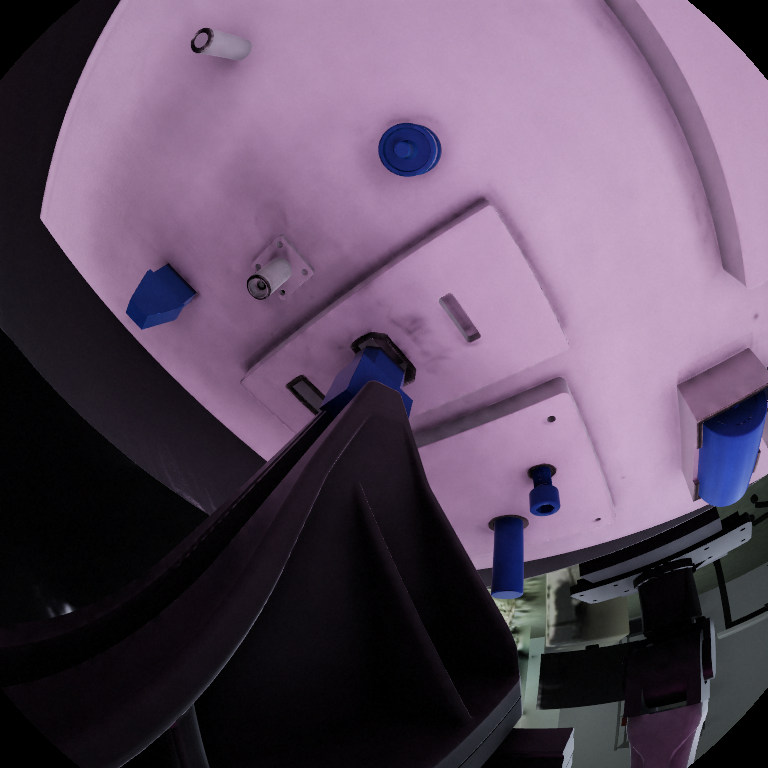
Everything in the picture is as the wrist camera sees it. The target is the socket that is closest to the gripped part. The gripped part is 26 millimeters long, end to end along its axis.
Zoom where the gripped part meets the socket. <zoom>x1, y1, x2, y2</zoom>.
<zoom>320, 300, 430, 410</zoom>
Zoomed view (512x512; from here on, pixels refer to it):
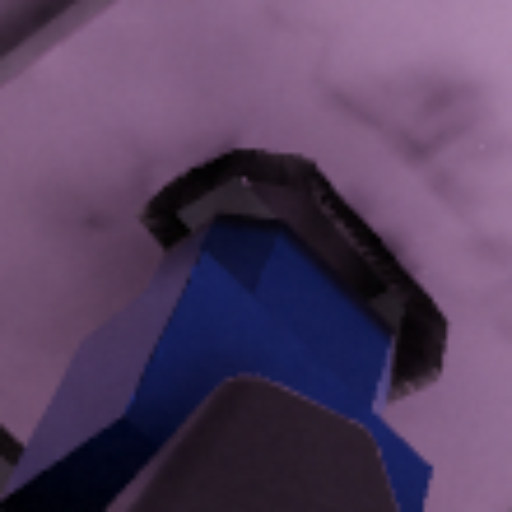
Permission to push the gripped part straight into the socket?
Yes. It's lined up and straight, so push it straight in.
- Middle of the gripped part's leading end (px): (295, 306)
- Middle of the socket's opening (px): (302, 278)
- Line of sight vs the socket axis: 37.7°
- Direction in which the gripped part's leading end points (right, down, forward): [0.22, -0.62, 0.75]
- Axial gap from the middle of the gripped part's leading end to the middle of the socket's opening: 2.9 mm
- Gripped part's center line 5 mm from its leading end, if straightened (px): (279, 350)
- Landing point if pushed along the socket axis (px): (303, 281)
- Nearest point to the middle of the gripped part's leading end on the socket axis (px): (294, 302)
